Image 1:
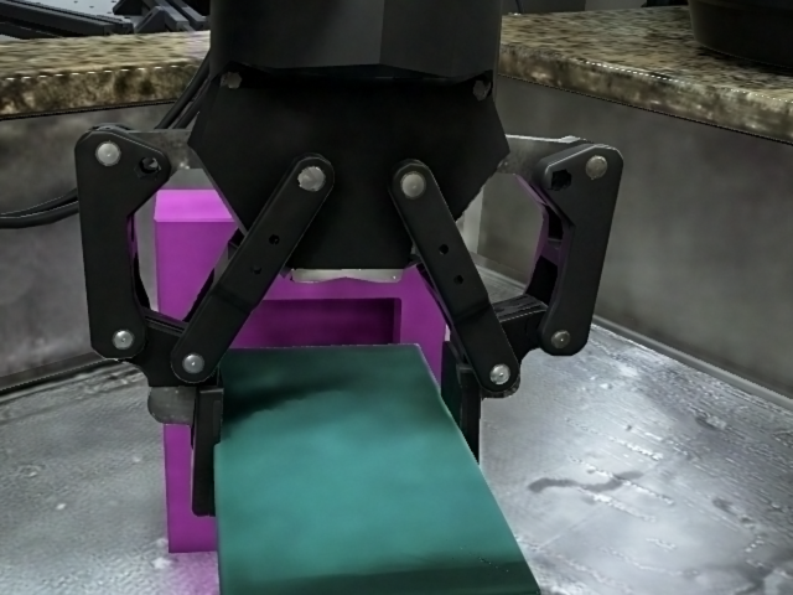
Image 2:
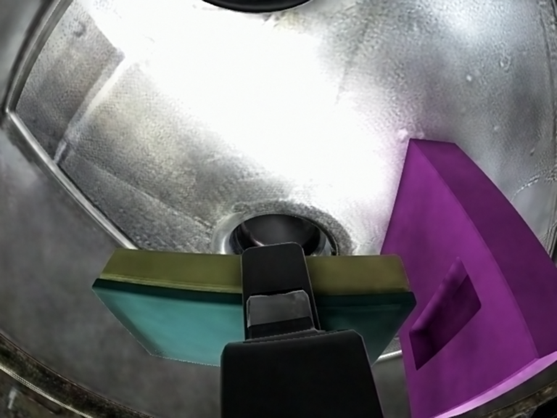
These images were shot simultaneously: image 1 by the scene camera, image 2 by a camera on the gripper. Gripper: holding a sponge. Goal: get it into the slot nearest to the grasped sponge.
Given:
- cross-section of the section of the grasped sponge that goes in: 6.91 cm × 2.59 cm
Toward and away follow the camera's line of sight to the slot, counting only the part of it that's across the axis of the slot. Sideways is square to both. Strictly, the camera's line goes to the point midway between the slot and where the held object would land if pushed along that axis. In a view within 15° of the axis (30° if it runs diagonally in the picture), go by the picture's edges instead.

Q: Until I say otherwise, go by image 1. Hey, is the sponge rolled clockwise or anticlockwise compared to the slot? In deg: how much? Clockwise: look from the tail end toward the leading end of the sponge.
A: 0°
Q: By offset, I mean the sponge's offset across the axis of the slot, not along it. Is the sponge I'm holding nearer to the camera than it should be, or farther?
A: It's farther than it should be.
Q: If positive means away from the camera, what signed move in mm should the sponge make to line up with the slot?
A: -5 mm
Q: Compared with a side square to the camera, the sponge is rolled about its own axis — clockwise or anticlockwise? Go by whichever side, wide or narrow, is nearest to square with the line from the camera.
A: Clockwise
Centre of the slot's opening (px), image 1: x=305, y=332
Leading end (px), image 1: x=316, y=378
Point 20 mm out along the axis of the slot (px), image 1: x=311, y=357
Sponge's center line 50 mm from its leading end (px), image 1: x=335, y=458
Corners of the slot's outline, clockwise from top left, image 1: x=204, y=300, x=403, y=296, x=398, y=362, x=206, y=369
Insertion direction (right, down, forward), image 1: [-0.19, -0.40, 0.90]
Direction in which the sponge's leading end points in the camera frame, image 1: [-0.19, -0.38, 0.90]
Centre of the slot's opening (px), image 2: x=436, y=323
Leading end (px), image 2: x=386, y=320
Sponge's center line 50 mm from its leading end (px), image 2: x=279, y=323
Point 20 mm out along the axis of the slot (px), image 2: x=399, y=327
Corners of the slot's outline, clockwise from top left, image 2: x=458, y=253, x=482, y=306, x=416, y=372, x=408, y=331
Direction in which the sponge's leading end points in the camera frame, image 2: [1.00, 0.00, -0.07]
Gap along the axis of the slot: 25 mm
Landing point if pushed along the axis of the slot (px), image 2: x=433, y=315
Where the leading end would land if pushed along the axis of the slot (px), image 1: x=308, y=345
